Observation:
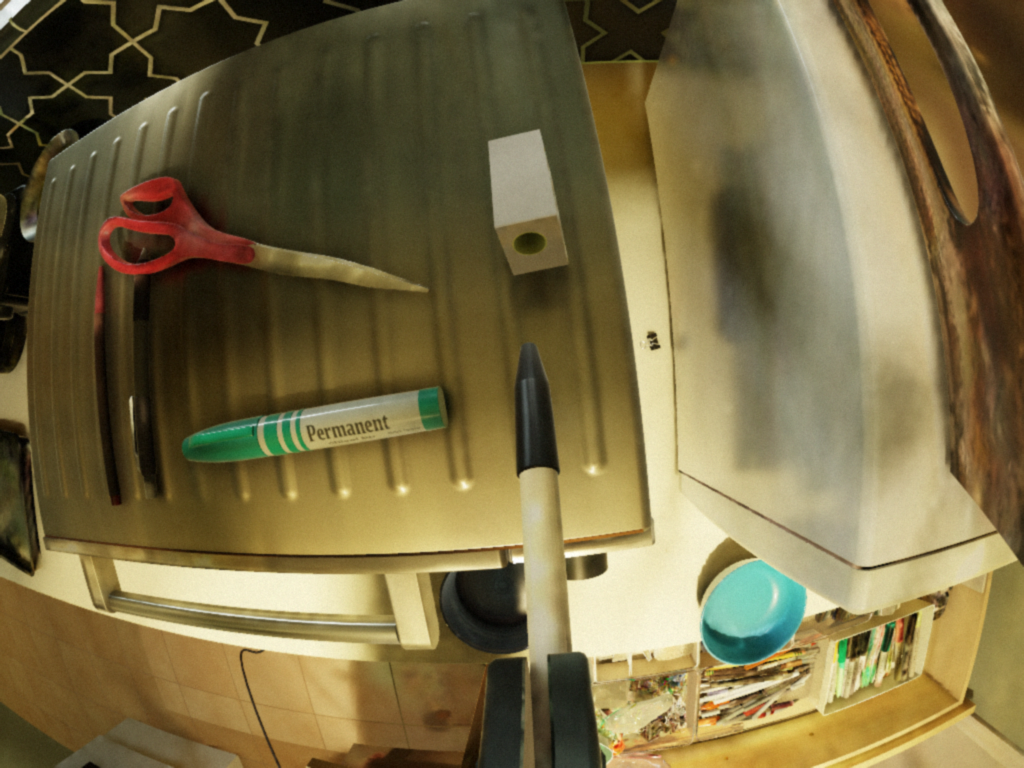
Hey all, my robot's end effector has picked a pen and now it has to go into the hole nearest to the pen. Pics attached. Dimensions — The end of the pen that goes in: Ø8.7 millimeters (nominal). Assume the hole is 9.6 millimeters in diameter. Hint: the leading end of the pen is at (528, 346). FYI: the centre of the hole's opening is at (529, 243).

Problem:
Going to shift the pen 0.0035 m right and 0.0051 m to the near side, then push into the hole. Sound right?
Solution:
No. That move goes the wrong way. Swing the pen's rear end 7° to the far side, pivoting on its leading end. Move the pen 0.0035 m right and 0.0051 m to the far side. Then push it straight in.
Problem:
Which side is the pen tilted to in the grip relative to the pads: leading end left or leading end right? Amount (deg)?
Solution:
0°
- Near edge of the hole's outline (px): (528, 232)
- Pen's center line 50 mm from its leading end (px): (543, 550)
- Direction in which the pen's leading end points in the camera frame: [-0.04, -0.83, 0.55]
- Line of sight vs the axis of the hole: 47°
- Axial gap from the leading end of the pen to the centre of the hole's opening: 0.0387 m
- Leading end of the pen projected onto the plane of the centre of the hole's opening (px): (516, 233)
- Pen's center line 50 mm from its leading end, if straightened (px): (549, 555)
